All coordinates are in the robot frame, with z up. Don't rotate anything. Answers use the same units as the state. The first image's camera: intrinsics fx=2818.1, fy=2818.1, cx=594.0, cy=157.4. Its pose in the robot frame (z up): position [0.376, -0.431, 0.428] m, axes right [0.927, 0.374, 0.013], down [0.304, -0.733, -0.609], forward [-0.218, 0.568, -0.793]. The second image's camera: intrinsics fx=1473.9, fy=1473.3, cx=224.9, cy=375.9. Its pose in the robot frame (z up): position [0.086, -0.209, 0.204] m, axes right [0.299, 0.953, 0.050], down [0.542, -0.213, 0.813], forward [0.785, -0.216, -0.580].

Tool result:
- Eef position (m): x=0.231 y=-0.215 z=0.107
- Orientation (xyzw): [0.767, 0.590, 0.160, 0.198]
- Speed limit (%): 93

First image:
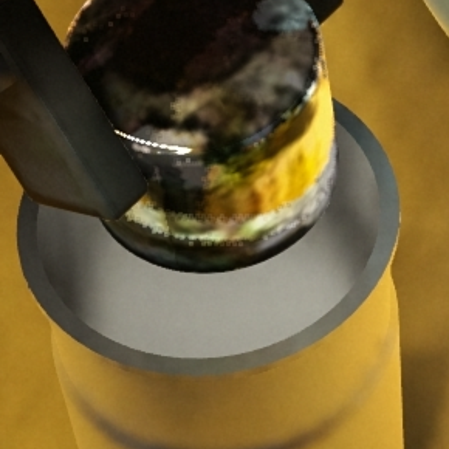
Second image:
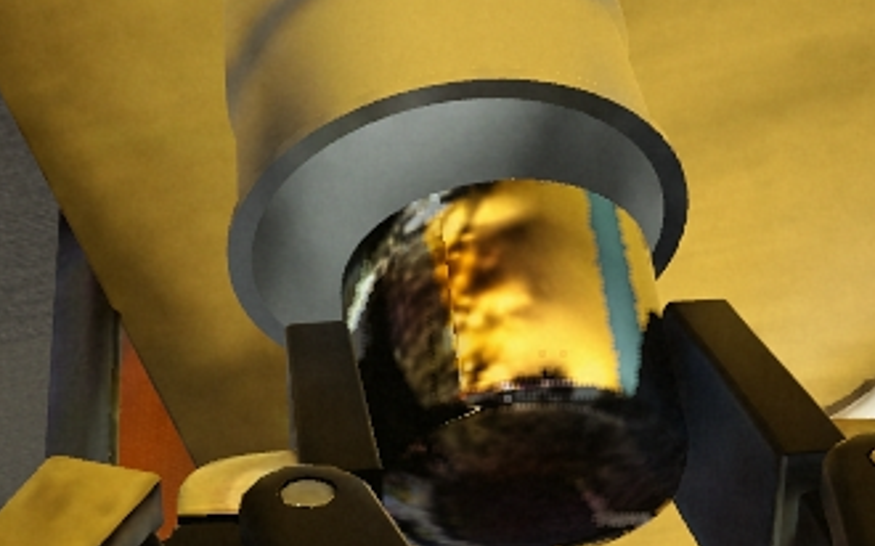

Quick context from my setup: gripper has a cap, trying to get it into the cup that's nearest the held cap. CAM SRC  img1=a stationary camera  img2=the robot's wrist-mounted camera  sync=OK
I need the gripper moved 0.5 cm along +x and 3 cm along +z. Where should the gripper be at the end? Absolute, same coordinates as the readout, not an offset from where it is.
x=0.236 y=-0.215 z=0.137
